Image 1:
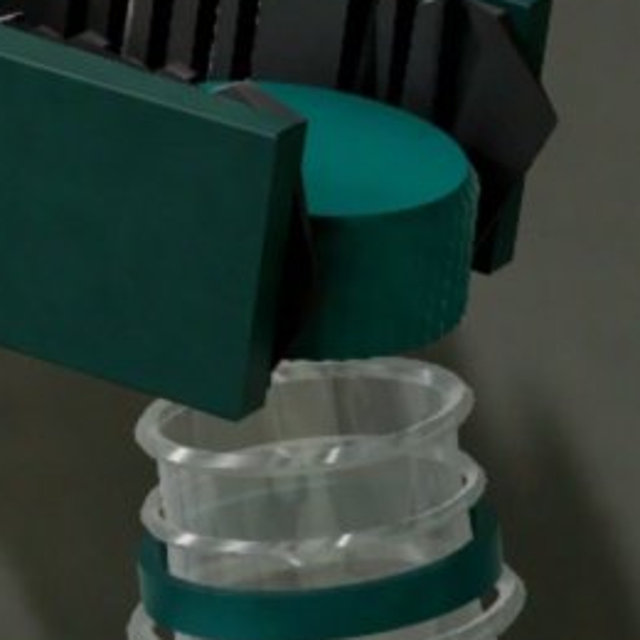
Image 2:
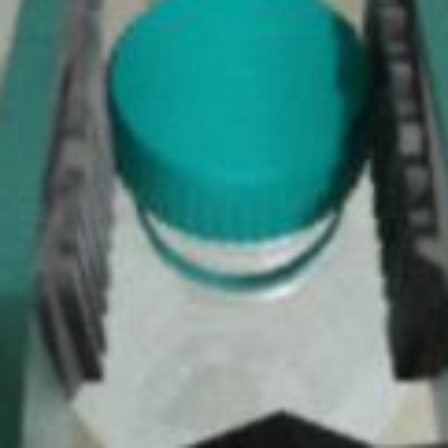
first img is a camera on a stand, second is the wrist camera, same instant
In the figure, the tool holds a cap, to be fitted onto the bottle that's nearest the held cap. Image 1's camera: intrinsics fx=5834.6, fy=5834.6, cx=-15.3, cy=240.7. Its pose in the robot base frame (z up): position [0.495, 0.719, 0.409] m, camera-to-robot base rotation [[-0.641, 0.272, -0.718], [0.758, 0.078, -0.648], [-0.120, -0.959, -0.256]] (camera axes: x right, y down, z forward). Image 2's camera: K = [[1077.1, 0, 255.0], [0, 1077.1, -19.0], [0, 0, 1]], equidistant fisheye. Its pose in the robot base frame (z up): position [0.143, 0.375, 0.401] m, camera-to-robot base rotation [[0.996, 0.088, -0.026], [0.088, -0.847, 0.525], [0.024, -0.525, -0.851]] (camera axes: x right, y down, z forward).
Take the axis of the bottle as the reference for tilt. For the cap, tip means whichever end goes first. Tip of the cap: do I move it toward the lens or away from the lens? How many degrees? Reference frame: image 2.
Away from the lens, 14°
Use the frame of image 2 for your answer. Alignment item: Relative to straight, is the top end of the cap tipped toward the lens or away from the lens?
The top end is tipped 14° away from the lens.
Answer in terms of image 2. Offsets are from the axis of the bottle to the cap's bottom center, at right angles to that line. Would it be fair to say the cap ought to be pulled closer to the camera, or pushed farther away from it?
pushed
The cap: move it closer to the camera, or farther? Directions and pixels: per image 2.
Farther
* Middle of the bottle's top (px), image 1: (302, 403)
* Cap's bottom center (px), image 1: (271, 283)
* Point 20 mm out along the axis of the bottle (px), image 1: (276, 169)
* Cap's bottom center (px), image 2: (240, 133)
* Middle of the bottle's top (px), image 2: (241, 151)
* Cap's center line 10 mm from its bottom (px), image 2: (240, 80)
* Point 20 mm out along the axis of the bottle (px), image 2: (243, 84)
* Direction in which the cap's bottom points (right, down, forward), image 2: [-0.01, 0.72, 0.70]
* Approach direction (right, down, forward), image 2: [-0.02, 0.52, 0.85]
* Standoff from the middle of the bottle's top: 10 mm
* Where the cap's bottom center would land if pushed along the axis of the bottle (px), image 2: (239, 164)
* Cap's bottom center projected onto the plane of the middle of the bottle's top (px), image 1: (285, 401)
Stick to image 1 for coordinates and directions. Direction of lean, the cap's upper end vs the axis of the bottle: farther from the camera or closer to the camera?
Closer
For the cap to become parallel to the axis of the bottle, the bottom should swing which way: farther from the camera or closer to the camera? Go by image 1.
Closer
